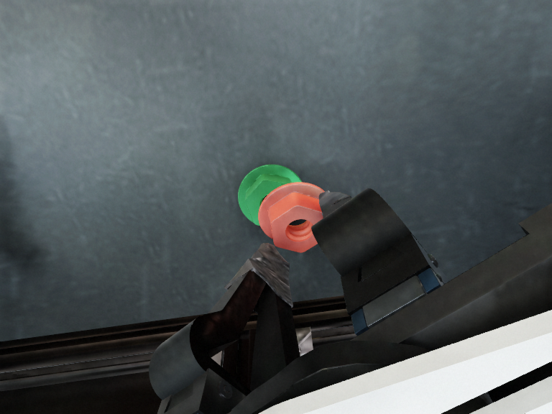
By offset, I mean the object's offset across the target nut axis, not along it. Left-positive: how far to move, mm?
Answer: 10 mm

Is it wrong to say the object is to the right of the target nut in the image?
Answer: No

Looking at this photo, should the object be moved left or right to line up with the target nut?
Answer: It should be moved left.

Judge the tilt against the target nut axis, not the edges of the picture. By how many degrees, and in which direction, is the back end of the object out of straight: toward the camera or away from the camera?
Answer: 14°, away from the camera

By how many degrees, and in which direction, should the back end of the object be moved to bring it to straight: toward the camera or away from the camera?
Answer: 14°, toward the camera
